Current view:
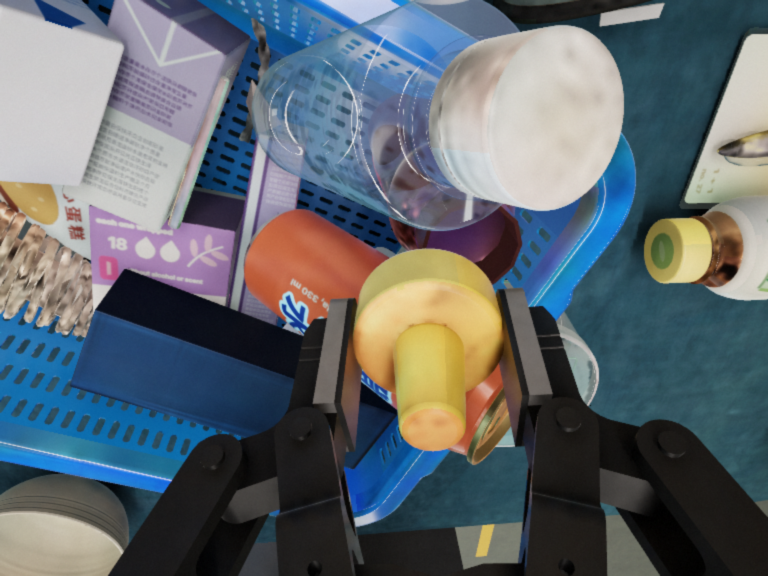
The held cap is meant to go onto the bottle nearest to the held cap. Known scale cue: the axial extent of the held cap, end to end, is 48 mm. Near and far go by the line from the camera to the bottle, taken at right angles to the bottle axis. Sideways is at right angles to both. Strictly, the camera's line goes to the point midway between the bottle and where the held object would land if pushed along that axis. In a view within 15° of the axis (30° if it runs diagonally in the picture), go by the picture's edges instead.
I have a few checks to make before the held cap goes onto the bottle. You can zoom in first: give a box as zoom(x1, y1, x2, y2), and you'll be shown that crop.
zoom(280, 190, 630, 540)
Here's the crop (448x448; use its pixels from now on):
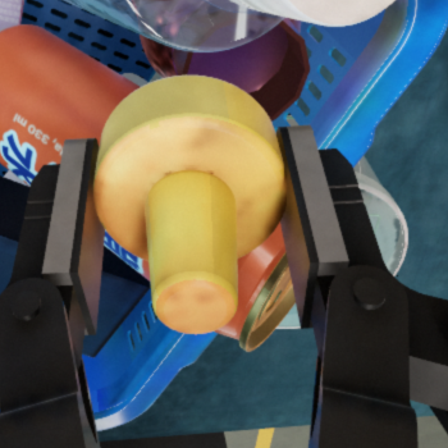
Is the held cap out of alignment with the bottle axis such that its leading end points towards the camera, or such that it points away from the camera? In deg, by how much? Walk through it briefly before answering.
Leading end at (187,149)
30 mm back along its center line: (191,237)
If it were straight, that would be at (210,238)
The difference has a component of 6.0 px towards the camera
At about 3.81 px/mm, that's 6.0 / 3.81 = 1.6 mm
Its tail end leans asin(1.6 / 30) = 3° that way, so its leading end points away from the camera
Final answer: away, 3°
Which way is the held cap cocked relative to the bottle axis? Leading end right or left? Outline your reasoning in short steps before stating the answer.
Leading end at (187,149)
30 mm back along its center line: (191,237)
If it were straight, that would be at (210,238)
The difference has a component of 17.1 px left
At about 5.14 px/mm, that's 17.1 / 5.14 = 3.3 mm
Its tail end leans asin(3.3 / 30) = 6° that way, so its leading end points right
Final answer: right
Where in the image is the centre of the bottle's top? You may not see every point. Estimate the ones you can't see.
(245,75)
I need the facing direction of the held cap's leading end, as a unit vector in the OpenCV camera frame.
[0.04, -0.53, 0.84]
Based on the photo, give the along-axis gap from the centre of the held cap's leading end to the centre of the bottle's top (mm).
27.3 mm
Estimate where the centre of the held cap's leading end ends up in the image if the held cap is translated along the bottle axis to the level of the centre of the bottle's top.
(172,91)
